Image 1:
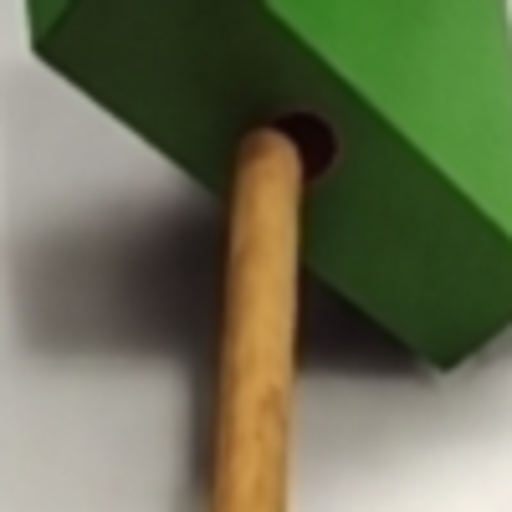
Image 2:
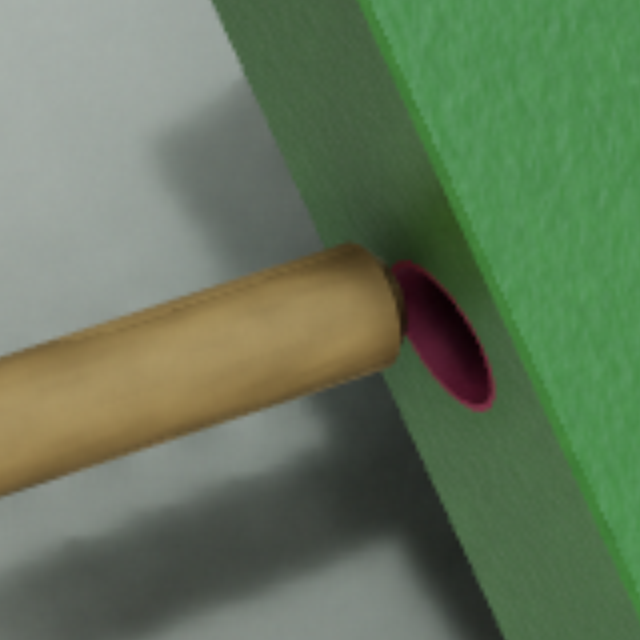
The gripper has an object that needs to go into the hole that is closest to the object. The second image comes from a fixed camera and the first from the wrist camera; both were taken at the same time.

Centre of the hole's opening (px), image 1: [297, 149]
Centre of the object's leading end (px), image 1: [267, 157]
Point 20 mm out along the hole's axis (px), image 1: [319, 286]
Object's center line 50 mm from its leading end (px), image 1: [252, 462]
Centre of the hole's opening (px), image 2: [442, 336]
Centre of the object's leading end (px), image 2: [383, 299]
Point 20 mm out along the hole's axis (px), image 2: [175, 501]
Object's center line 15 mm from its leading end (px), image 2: [167, 371]
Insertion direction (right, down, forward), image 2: [0.79, -0.50, 0.35]
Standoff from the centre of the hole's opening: 1.5 mm
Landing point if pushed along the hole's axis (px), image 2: [403, 287]
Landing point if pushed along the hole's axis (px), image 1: [266, 147]
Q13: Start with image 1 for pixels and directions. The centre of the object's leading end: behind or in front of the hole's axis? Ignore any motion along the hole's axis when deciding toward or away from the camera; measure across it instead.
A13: In front
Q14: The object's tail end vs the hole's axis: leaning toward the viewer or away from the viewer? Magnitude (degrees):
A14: Toward, 11°
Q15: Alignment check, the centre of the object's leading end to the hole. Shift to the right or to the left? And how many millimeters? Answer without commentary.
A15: Right, 3.8 mm
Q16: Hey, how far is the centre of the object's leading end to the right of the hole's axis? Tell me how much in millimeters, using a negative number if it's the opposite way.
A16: -3.8
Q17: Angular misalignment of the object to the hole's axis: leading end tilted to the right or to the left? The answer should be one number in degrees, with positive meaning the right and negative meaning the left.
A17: 7
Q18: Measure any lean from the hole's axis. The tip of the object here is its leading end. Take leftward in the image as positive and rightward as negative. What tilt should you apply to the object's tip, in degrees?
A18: 7°
